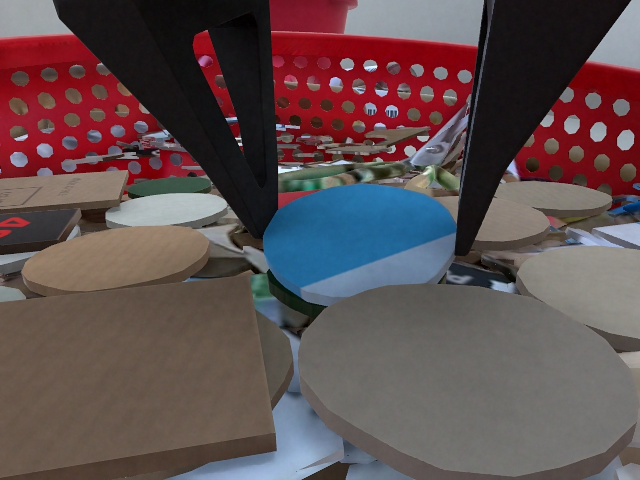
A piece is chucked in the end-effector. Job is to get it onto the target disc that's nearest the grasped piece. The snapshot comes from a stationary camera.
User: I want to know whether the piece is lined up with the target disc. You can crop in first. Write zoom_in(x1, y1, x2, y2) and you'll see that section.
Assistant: zoom_in(180, 110, 490, 420)
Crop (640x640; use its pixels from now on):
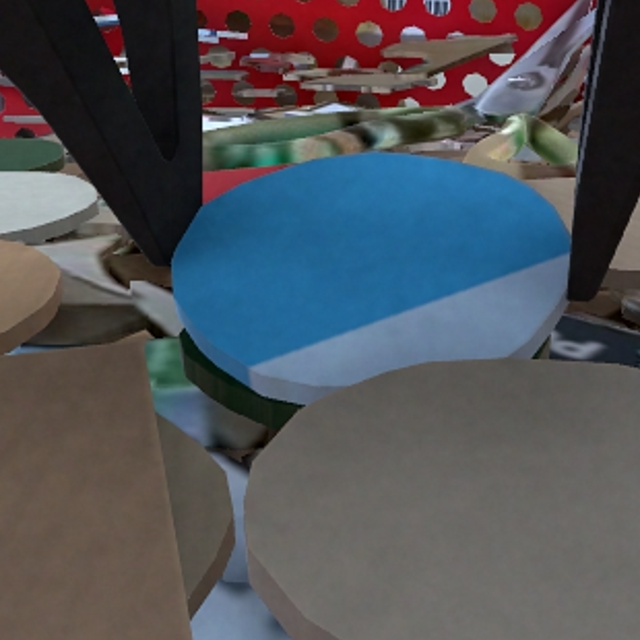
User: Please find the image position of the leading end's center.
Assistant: [367, 270]
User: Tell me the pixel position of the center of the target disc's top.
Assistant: [365, 324]
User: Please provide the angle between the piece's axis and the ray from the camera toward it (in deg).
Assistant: 53
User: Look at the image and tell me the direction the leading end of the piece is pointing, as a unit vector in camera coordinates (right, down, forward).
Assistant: [0.10, 0.80, 0.59]
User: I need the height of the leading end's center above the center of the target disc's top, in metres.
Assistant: 0.0081
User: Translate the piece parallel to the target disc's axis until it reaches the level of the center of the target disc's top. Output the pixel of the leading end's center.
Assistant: [366, 322]
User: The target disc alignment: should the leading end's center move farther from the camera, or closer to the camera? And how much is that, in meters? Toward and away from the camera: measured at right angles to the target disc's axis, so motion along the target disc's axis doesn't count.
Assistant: 0.0007 m closer
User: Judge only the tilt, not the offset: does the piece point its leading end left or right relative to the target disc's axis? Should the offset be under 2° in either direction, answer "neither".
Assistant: Right
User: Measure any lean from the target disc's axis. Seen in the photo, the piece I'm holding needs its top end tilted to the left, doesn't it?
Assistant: No
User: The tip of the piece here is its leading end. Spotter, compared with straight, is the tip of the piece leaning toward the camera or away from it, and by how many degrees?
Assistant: Away from the camera, 16°
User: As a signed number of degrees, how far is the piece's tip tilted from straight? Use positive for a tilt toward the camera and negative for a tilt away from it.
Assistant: -16°
